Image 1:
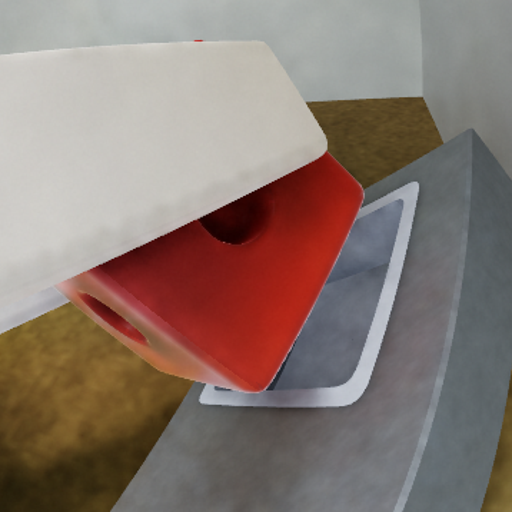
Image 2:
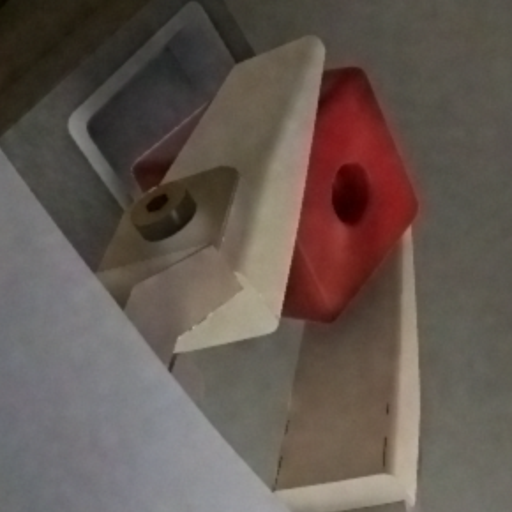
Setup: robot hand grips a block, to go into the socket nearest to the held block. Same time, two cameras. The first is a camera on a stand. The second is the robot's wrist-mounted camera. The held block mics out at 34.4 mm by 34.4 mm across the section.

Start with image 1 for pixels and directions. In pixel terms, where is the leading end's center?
x=261, y=296

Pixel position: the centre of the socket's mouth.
x=307, y=301

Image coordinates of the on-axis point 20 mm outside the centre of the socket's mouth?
x=232, y=237

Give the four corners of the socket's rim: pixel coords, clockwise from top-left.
x=282, y=253, x=406, y=194, x=350, y=385, x=210, y=390

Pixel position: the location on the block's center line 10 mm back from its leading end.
x=216, y=258

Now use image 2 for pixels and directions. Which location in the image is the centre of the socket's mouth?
x=187, y=138

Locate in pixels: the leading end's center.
x=216, y=190

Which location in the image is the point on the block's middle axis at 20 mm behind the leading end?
x=291, y=192

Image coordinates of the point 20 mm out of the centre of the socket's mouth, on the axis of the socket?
x=253, y=136

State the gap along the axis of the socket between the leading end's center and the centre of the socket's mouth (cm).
1.25

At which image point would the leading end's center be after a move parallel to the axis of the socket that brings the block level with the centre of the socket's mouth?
x=176, y=188

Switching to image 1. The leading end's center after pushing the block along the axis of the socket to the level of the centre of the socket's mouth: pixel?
x=312, y=338

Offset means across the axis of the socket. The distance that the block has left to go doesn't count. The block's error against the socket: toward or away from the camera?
Toward

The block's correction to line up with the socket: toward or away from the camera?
Away

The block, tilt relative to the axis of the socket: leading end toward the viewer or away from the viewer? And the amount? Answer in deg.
0°

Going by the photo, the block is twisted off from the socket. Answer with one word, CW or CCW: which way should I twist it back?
CCW

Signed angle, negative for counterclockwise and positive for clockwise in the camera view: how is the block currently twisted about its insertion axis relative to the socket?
8°

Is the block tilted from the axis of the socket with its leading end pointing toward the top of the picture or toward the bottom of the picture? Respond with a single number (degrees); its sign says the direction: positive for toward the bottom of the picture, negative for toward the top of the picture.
0

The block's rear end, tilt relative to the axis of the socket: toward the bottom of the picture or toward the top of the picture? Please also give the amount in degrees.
0°

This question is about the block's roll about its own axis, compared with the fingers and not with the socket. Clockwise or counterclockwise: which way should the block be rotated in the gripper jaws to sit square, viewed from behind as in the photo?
Counterclockwise

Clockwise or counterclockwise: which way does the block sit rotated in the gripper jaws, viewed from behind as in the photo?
Clockwise
